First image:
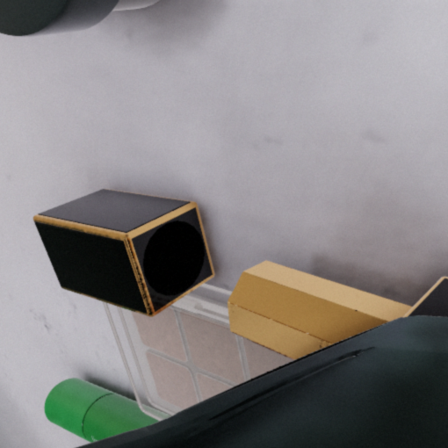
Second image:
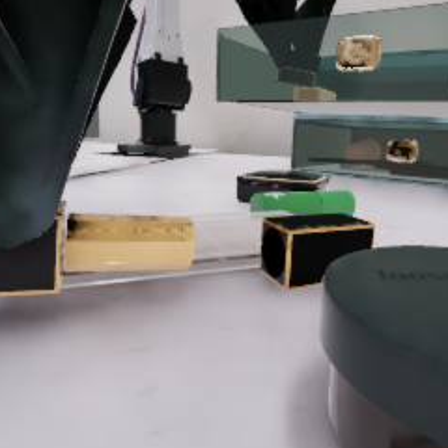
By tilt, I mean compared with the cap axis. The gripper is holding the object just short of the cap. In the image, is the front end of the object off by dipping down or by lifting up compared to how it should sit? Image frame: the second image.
down
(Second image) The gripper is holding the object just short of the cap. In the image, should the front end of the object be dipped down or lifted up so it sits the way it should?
up
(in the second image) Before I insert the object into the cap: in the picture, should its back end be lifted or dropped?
Dropped
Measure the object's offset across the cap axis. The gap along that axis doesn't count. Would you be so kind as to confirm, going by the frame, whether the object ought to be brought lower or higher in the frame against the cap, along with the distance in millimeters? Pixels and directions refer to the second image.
Lower, 6.1 mm
